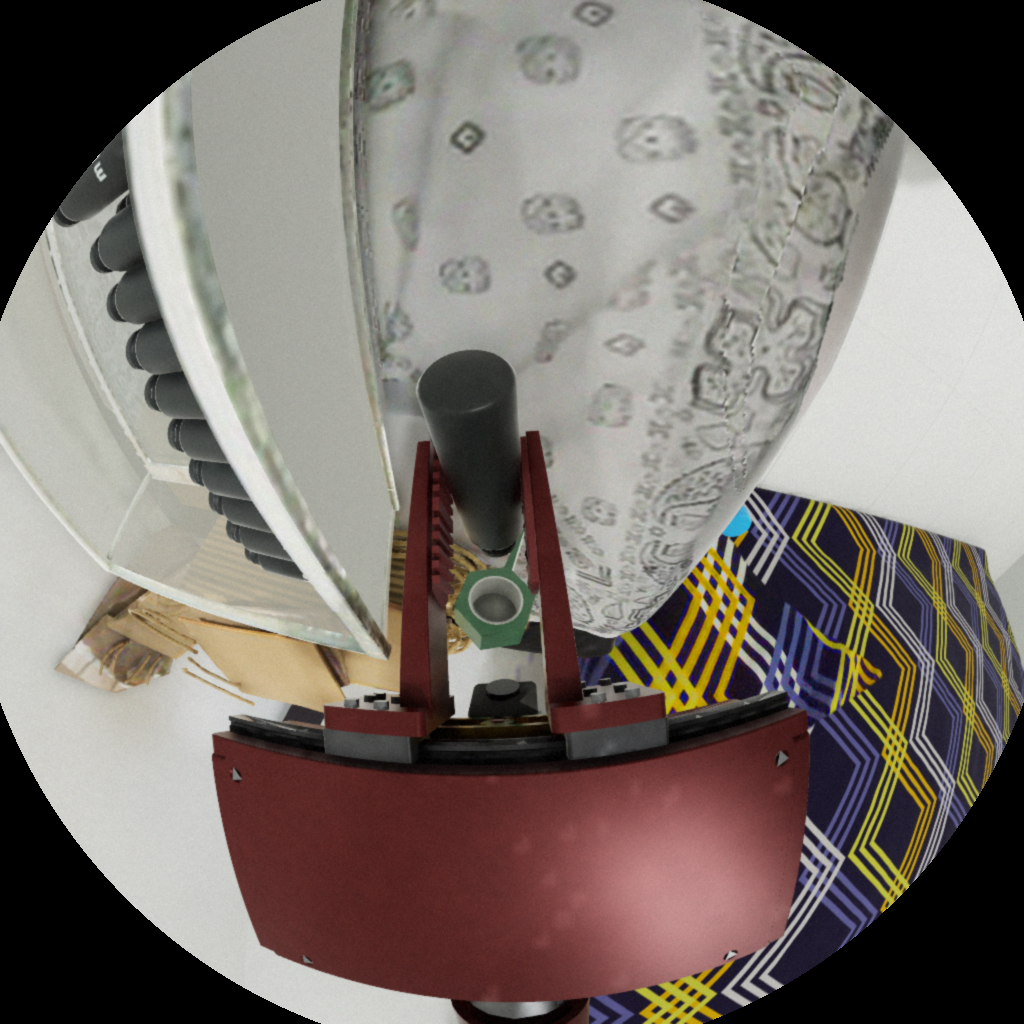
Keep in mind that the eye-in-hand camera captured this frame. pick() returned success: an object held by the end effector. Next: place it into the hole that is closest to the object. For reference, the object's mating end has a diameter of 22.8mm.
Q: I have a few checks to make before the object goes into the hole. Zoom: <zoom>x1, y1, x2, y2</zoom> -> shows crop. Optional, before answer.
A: <zoom>350, 300, 740, 690</zoom>
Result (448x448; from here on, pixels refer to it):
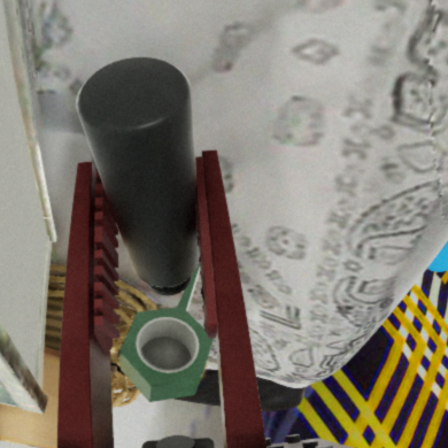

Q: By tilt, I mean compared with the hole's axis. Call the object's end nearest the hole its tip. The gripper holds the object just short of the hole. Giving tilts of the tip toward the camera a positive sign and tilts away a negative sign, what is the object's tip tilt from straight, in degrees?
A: -12°

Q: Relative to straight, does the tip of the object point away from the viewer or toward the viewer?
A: away

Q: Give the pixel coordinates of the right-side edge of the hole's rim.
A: [196, 348]

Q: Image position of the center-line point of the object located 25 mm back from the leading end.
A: [161, 241]

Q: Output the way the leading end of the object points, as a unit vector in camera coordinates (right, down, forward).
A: [0.06, 0.49, 0.87]

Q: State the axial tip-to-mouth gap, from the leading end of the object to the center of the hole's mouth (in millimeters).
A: 34.9

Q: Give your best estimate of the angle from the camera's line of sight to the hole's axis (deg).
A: 27

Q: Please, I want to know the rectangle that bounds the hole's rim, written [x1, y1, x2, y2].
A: [139, 319, 196, 370]

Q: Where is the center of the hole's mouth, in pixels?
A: [167, 344]

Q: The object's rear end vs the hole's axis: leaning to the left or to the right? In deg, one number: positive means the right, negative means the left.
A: -8

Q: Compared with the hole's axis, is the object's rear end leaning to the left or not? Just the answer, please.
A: Yes

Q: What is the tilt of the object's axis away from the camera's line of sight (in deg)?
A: 25

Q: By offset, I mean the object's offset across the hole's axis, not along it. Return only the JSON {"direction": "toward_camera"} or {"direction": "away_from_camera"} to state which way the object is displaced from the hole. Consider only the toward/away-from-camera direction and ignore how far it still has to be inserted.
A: {"direction": "away_from_camera"}

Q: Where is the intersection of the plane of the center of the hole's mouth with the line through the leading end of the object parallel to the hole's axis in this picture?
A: [162, 323]

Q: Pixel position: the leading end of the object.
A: [169, 275]

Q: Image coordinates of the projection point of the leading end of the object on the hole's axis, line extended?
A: [175, 298]
